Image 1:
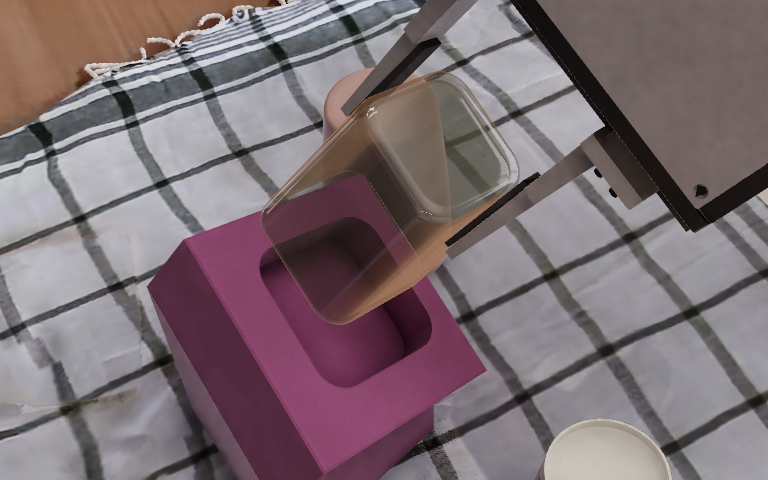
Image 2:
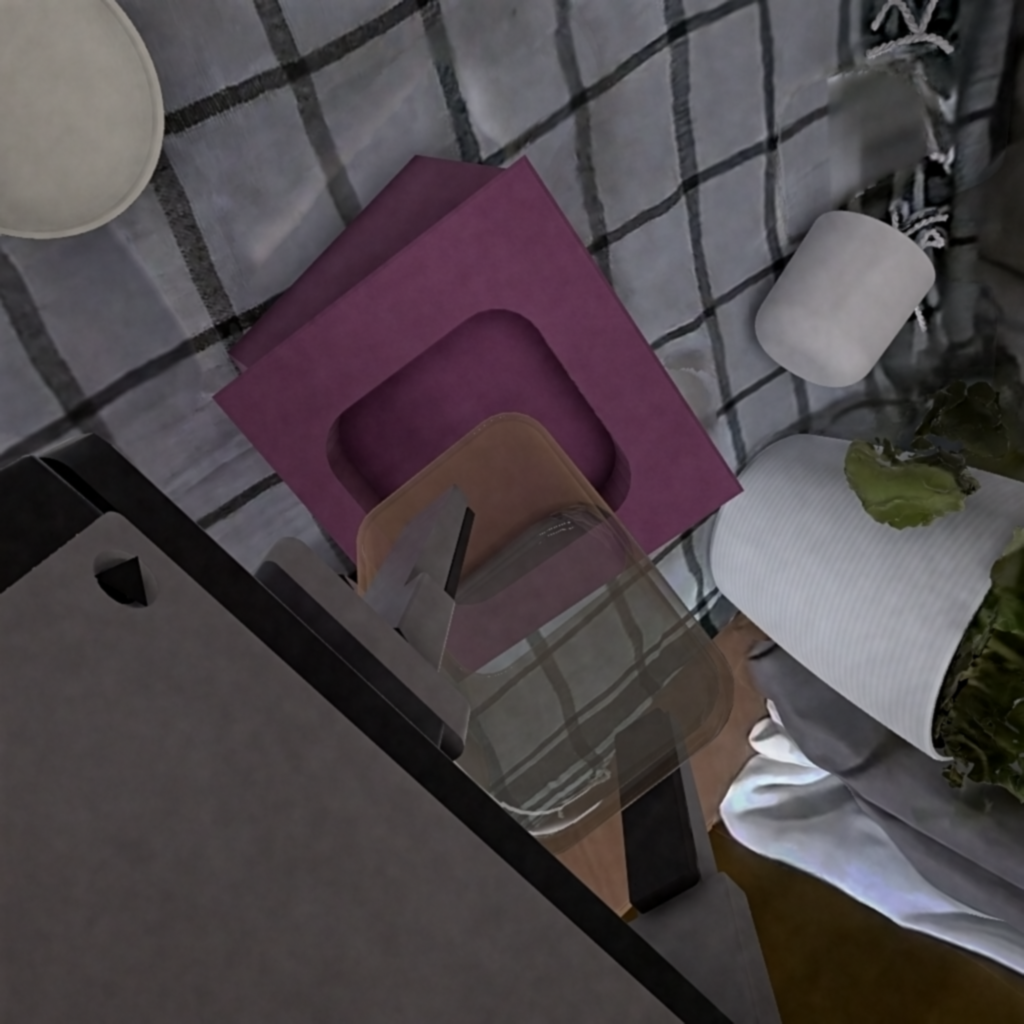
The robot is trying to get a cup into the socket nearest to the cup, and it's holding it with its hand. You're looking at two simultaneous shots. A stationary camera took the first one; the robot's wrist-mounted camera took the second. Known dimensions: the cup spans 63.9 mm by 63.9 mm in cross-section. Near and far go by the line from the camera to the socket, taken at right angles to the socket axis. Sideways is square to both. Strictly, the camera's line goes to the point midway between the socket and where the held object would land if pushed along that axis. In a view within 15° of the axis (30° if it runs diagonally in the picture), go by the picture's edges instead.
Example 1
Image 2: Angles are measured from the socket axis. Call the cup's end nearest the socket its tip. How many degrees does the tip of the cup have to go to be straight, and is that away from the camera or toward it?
4°, toward the camera
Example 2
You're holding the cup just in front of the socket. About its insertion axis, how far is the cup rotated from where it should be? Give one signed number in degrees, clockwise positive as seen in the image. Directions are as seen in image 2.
-2°
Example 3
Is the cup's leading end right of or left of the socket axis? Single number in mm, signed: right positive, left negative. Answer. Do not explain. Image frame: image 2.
2.4
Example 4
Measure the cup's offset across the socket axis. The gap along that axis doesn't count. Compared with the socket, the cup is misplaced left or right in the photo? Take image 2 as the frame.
Right
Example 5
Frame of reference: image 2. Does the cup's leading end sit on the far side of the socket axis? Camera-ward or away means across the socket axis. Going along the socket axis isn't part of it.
Yes
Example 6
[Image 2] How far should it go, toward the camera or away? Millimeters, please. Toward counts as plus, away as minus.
+24.6 mm
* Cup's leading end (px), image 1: (343,243)
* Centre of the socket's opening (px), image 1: (348,297)
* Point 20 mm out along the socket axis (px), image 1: (371,278)
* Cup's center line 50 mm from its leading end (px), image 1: (394,192)
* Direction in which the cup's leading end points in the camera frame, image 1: [-0.44, 0.41, 0.80]
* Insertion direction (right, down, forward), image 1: [-0.51, 0.46, 0.73]
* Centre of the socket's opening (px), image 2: (481,465)
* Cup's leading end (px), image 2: (497,550)
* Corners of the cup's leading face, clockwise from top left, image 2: (337,537), (517,393), (649,563), (479,695)
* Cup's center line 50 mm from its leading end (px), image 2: (523,613)
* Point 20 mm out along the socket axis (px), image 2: (482,485)
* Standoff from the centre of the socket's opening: 3.8 mm
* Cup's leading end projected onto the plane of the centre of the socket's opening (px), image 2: (497,546)
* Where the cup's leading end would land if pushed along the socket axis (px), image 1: (339,247)
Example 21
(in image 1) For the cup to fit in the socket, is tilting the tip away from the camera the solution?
No
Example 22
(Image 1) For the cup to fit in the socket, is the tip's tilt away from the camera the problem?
Yes
